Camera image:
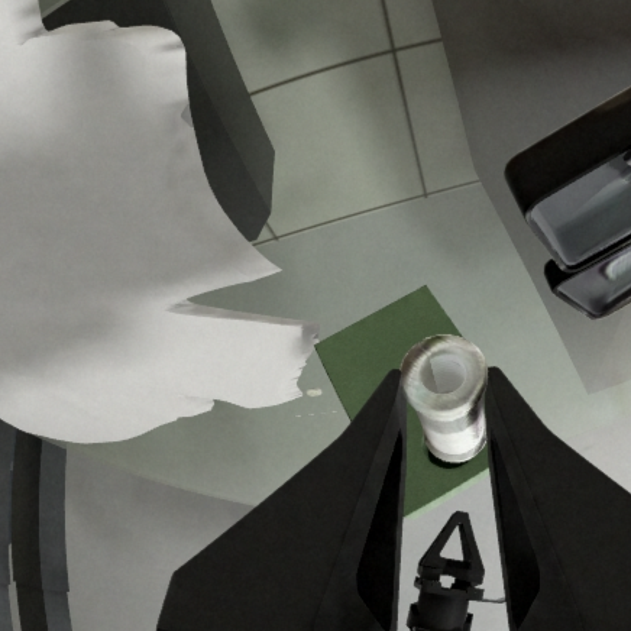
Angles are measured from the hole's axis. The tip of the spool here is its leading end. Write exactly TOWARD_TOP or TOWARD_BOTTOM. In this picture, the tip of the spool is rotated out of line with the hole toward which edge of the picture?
TOWARD_BOTTOM
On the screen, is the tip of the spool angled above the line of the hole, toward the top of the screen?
No
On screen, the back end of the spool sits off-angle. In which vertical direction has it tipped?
Up
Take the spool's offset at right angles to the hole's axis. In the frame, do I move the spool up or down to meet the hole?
up
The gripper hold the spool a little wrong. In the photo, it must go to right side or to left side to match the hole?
Left side
